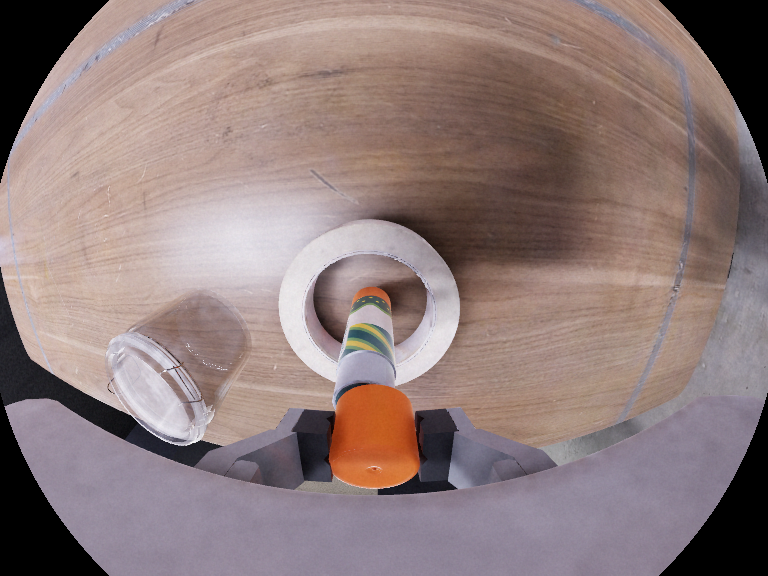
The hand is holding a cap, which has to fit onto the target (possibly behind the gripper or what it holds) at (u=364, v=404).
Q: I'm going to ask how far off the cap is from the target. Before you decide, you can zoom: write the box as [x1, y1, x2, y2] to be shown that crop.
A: [280, 340, 450, 510]
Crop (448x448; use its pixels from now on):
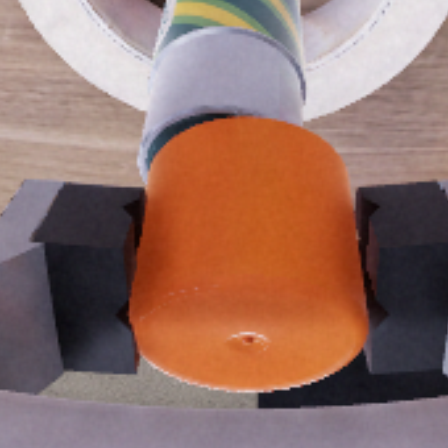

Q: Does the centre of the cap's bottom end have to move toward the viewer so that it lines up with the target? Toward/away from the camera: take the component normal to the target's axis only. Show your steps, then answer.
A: Leading end at (248, 189), target at (221, 170)
Gap along the axis ≈ 8.2 mm
Pushed straight on, it lands at (249, 148)
Its miss has a component of 23.5 px toward the viewer
Scale that way ≈ 4.95 px/mm
Offset = 23.5 / 4.95 = 4.7 mm
=> No
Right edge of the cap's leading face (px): (348, 190)
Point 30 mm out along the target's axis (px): (210, 343)
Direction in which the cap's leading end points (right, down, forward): [-0.02, -0.37, 0.93]
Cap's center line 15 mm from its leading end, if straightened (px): (246, 276)
